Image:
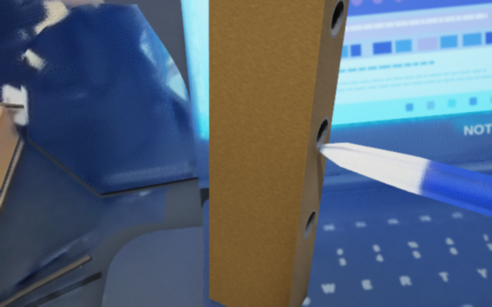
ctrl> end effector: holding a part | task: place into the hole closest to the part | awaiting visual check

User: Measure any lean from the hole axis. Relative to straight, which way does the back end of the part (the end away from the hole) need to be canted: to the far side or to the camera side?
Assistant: Far side
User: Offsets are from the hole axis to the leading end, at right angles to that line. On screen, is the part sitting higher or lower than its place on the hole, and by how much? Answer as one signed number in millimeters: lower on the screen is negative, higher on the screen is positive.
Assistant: -5 mm
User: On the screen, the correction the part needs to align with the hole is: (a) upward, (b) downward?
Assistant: (a) upward
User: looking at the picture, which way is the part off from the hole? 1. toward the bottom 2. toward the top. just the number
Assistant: 1
